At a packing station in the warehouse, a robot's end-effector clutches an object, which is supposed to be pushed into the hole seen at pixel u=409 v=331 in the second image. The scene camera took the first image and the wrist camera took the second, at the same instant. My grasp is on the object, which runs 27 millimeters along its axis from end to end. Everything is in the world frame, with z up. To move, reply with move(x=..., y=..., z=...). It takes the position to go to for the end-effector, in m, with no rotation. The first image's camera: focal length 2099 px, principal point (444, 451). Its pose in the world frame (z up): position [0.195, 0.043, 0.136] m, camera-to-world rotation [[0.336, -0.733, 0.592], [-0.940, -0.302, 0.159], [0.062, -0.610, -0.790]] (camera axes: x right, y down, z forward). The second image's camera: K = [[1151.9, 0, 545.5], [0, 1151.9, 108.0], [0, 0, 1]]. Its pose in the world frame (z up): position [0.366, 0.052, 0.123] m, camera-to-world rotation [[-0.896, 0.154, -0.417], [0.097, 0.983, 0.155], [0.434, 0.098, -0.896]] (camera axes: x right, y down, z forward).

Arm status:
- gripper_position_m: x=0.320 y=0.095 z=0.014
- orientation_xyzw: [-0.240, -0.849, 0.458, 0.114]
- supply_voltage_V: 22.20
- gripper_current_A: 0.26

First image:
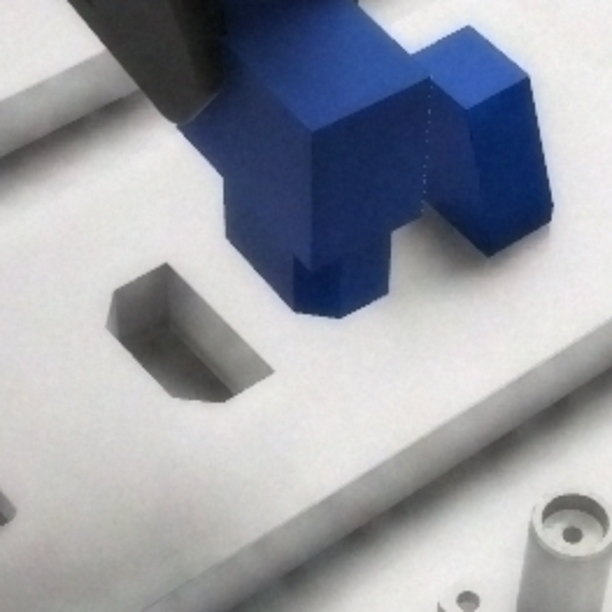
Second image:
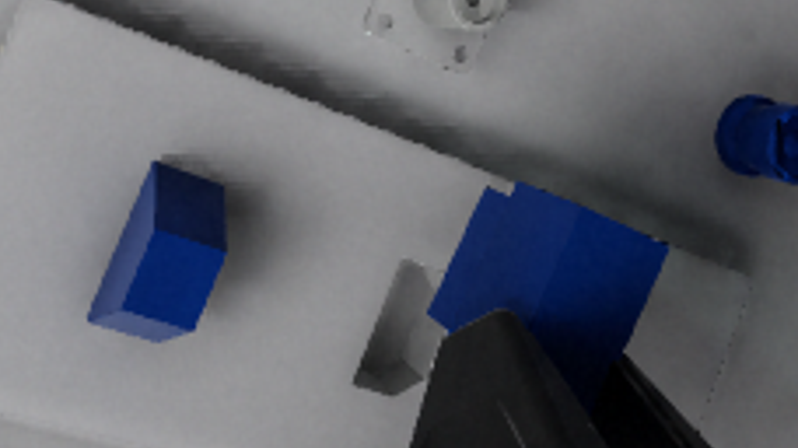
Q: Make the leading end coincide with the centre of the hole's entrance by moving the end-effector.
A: move(x=0.324, y=0.109, z=-0.008)
